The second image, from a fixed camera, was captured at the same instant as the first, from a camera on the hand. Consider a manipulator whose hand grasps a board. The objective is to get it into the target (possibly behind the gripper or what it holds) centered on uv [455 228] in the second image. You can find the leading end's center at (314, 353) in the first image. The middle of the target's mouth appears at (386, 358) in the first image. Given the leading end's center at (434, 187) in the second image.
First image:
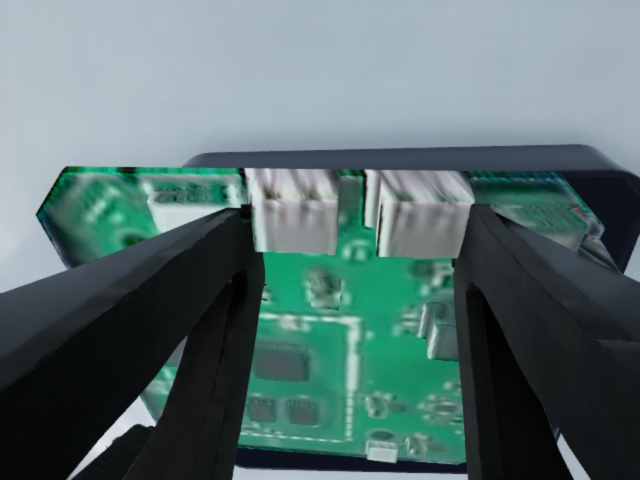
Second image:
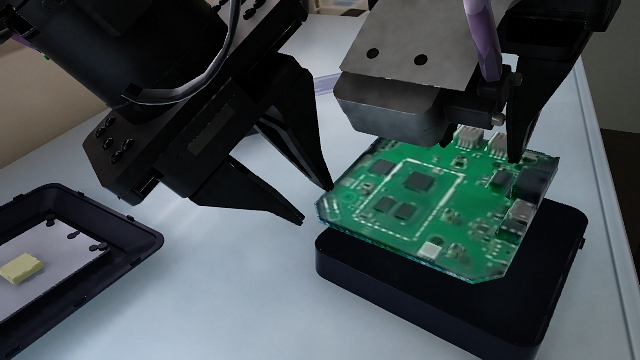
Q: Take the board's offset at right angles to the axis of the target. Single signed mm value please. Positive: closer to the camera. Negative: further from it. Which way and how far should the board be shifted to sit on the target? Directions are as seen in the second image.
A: 18.5
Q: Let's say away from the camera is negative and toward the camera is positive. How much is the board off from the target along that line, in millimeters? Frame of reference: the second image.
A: -18.5 mm
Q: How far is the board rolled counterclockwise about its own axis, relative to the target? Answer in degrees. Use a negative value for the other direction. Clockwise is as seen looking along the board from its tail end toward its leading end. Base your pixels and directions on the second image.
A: 0
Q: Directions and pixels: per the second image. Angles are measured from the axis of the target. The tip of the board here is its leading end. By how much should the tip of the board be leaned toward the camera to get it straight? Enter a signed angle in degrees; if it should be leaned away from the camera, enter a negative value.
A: 7°
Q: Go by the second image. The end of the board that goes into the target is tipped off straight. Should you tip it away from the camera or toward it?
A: toward
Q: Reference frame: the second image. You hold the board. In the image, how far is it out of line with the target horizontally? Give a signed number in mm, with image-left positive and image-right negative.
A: +13.9 mm
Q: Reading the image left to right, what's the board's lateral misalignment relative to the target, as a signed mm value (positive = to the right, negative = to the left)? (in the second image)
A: -13.9 mm
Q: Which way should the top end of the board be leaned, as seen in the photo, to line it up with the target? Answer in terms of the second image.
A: Right
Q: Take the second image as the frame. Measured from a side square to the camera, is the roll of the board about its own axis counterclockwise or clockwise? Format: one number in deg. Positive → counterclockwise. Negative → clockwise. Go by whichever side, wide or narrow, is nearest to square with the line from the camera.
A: -25
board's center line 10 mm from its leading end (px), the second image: (434, 173)
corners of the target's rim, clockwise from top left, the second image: (309, 246), (408, 155), (588, 213), (533, 353)
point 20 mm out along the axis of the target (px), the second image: (461, 197)
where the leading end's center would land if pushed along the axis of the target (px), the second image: (432, 204)
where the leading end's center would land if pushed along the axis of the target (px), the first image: (316, 322)
